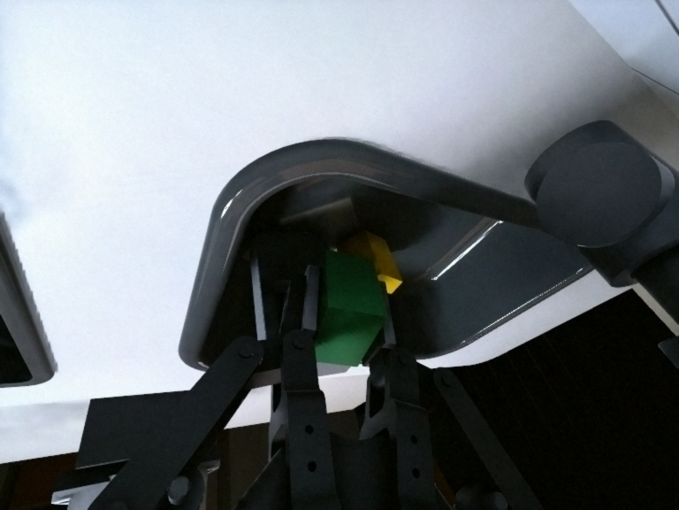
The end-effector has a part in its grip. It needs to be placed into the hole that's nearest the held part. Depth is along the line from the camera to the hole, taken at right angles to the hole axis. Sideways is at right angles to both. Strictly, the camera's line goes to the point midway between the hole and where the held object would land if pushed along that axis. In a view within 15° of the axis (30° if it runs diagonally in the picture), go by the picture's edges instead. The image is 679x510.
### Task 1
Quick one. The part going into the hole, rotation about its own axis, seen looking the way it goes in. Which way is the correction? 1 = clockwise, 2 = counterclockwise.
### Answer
2

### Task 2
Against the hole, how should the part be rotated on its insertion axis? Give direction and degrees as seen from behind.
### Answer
Anticlockwise 14°

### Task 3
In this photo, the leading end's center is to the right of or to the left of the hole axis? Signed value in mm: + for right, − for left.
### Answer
18

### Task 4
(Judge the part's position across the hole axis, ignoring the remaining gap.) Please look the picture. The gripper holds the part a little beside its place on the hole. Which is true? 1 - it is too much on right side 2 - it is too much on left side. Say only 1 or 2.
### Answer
1

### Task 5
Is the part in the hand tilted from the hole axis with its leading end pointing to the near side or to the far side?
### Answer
Near side

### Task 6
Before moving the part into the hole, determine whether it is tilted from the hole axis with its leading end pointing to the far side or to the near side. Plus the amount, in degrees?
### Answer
Near side, 11°

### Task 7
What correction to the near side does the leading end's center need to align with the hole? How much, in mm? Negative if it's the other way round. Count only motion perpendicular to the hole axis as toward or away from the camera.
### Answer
-8

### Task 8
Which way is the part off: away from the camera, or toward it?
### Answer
toward

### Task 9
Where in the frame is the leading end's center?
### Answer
(329, 331)

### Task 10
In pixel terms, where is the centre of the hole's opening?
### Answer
(302, 310)

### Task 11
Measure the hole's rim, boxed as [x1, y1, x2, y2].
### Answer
[272, 279, 335, 348]

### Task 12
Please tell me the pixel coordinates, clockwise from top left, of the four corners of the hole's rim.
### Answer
(272, 280), (319, 279), (335, 342), (282, 348)

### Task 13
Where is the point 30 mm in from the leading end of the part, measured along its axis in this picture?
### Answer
(348, 290)

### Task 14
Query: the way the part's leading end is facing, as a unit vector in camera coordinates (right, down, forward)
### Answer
[-0.32, 0.77, 0.56]

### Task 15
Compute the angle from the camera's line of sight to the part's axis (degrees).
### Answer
43°

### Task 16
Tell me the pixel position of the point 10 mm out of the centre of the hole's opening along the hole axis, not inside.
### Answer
(307, 301)

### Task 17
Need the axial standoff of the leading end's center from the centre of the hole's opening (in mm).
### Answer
8 mm

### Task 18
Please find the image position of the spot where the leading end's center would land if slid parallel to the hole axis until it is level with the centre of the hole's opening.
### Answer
(325, 337)
